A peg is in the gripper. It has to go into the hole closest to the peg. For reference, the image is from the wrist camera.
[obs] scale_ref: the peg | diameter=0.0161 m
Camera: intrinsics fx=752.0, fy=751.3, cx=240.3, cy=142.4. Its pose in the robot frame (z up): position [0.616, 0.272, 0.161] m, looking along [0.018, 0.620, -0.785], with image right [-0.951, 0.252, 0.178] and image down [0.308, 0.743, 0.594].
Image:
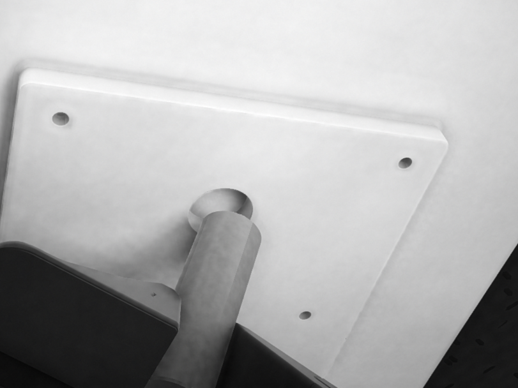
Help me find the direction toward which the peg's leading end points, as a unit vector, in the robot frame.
[-0.42, 0.04, -0.91]
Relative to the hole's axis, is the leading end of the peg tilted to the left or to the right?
Right
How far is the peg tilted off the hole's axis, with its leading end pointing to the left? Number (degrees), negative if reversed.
-25
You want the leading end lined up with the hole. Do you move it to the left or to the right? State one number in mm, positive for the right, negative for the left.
-1.6
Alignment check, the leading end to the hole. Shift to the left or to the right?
Left
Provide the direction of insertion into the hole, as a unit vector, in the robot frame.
[0.00, 0.00, -1.00]
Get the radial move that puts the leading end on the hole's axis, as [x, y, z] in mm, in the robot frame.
[1.6, -0.3, 0.0]
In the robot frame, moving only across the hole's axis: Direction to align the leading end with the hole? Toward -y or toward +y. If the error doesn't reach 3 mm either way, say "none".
none
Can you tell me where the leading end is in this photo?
(231,231)
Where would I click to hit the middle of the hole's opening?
(220,213)
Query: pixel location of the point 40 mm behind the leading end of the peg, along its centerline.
(184,363)
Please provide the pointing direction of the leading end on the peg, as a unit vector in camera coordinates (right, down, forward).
[0.25, -0.64, 0.73]
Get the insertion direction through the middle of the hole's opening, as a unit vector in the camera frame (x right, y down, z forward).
[-0.18, -0.59, 0.78]
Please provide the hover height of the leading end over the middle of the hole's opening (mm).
7.4 mm
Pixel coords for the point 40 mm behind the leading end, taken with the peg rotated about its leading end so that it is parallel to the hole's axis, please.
(262,358)
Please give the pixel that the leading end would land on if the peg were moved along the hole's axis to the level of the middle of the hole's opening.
(226,212)
